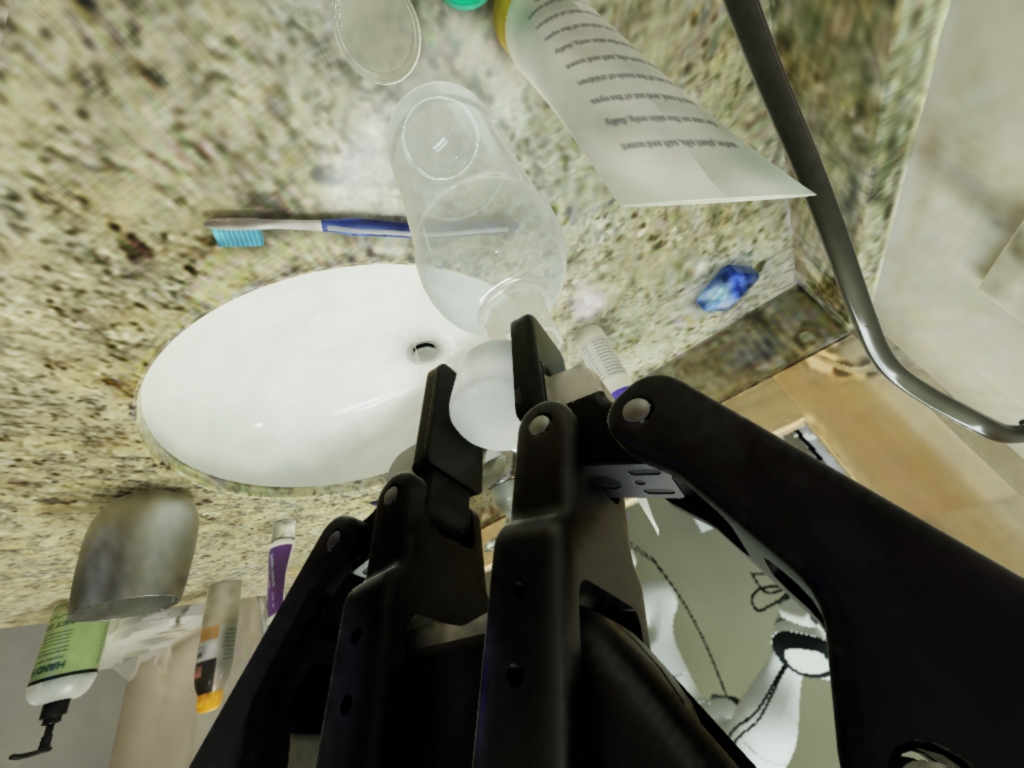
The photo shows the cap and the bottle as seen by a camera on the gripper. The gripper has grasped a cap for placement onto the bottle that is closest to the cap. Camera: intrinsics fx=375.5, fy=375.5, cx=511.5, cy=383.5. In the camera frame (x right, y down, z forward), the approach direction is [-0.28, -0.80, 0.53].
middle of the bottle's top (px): (530, 350)
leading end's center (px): (502, 379)
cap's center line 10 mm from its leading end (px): (500, 398)
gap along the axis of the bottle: 8.9 mm
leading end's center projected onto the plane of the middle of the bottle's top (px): (495, 357)
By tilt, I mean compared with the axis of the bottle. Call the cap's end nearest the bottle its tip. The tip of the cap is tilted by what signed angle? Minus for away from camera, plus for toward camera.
-25°
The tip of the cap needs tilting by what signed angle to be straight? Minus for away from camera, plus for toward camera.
+25°
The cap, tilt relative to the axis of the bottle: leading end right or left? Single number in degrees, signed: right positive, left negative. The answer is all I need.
13
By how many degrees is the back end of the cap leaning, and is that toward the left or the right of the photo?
13°, toward the left.
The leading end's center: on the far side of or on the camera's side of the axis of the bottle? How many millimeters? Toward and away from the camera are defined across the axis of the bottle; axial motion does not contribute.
3.4 mm to the camera's side
